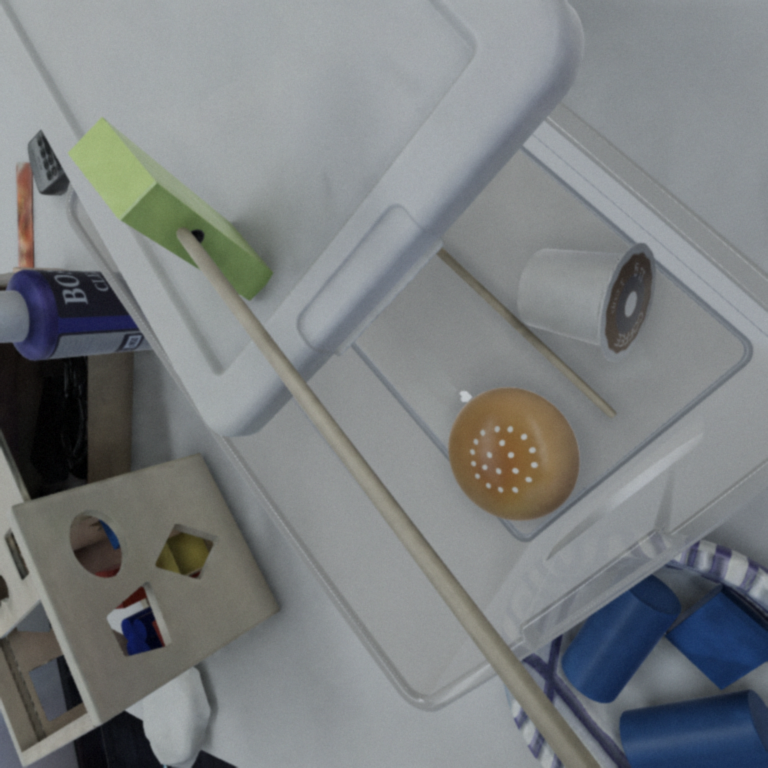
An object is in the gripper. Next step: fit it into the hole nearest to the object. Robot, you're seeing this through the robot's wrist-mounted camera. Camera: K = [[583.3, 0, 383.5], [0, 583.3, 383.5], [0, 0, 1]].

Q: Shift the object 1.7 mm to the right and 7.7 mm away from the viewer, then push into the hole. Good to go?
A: Yes. It's already straight, so go ahead.
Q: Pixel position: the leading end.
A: [181, 231]
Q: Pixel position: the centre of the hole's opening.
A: [194, 238]
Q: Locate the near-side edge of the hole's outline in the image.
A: [190, 233]
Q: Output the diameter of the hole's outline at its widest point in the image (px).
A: 19 px
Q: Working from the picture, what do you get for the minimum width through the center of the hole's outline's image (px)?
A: 14 px
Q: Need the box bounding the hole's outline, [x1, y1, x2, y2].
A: [185, 230, 203, 246]
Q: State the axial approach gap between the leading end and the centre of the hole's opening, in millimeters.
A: 1.5 mm
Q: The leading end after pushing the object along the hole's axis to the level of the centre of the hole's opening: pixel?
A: [178, 228]
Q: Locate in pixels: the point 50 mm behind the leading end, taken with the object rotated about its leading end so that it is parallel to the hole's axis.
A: [272, 342]
